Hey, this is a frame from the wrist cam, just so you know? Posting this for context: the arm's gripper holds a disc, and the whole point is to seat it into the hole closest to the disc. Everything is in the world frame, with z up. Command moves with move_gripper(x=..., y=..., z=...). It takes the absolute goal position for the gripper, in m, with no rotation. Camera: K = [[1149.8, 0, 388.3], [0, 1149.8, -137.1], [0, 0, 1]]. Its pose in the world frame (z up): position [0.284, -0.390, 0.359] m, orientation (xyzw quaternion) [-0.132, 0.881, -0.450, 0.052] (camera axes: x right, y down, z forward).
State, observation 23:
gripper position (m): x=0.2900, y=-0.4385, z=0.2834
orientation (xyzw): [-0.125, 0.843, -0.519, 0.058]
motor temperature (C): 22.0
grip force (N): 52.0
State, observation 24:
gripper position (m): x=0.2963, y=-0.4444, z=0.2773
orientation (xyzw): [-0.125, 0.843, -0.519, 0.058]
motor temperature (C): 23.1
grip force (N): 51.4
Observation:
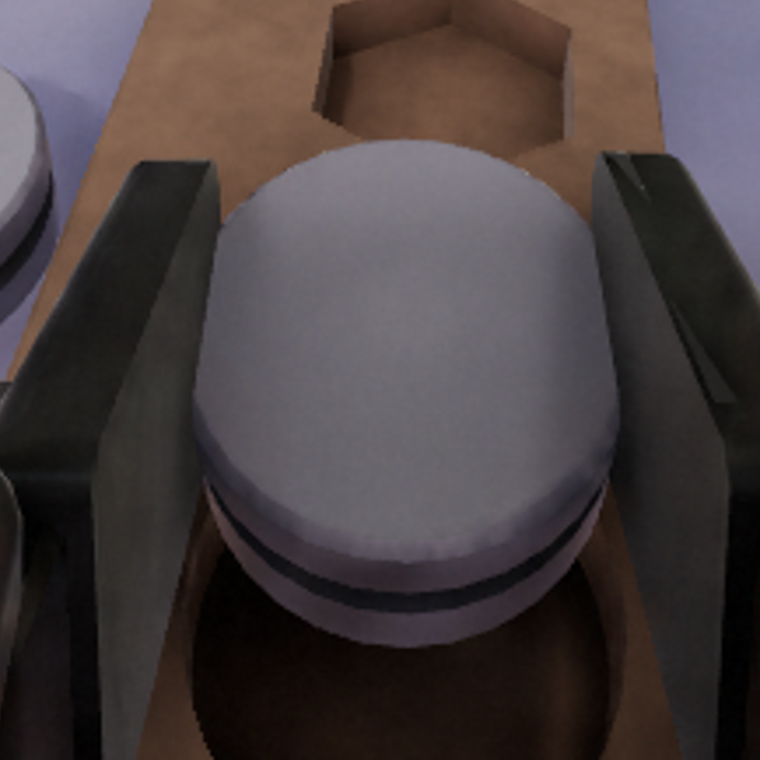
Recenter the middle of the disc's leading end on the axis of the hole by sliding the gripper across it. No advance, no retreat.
move_gripper(x=0.2933, y=-0.4344, z=0.2773)

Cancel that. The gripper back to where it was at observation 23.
move_gripper(x=0.2900, y=-0.4385, z=0.2834)
